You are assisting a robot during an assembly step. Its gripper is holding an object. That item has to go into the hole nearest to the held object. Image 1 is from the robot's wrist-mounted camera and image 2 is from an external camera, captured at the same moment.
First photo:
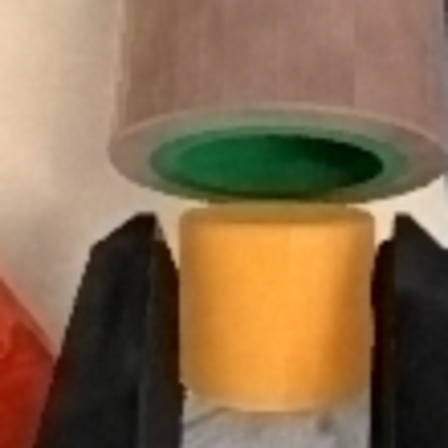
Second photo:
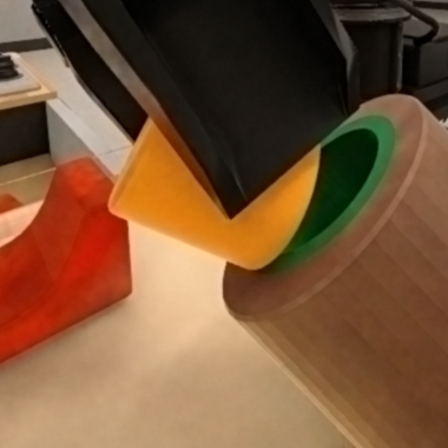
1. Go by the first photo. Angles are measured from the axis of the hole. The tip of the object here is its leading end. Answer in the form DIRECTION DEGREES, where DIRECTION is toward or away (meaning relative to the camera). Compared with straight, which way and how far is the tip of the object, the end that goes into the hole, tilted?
toward 21
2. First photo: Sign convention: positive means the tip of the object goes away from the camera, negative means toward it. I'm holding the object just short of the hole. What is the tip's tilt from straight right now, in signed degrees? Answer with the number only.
-21
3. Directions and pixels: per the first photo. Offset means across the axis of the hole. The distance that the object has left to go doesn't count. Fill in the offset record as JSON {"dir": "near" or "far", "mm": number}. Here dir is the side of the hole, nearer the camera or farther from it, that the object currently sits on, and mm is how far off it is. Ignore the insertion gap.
{"dir": "far", "mm": 4.8}
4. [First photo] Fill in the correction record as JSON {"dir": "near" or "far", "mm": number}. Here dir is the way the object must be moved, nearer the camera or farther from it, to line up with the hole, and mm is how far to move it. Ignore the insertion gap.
{"dir": "near", "mm": 4.8}
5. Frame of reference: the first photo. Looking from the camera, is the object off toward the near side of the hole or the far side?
Far side
